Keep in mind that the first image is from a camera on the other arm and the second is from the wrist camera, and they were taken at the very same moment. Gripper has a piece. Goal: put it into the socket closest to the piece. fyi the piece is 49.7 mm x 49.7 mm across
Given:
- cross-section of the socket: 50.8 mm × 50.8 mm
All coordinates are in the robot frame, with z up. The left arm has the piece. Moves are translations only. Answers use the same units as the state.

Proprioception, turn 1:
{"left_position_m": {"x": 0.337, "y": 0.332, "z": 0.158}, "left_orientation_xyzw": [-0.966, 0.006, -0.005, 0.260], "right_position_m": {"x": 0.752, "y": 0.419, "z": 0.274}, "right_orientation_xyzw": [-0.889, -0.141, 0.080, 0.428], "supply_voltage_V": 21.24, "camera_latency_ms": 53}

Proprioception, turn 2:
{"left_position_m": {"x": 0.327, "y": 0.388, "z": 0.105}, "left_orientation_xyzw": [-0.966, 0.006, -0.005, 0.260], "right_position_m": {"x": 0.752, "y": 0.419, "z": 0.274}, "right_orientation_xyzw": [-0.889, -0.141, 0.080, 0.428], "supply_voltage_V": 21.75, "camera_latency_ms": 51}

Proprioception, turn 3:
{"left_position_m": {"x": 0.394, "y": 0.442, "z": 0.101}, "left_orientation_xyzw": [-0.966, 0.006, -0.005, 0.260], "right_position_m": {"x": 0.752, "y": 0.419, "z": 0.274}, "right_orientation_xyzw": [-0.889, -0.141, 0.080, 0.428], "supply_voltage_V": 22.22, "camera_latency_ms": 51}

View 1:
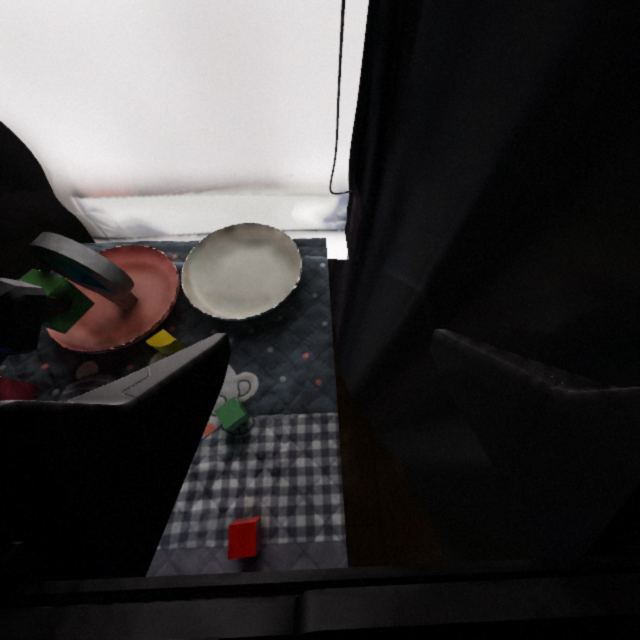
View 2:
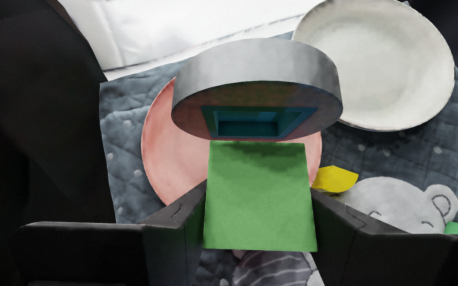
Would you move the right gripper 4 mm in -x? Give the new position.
{"x": 0.748, "y": 0.419, "z": 0.274}
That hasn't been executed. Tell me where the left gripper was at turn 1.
{"x": 0.337, "y": 0.332, "z": 0.158}
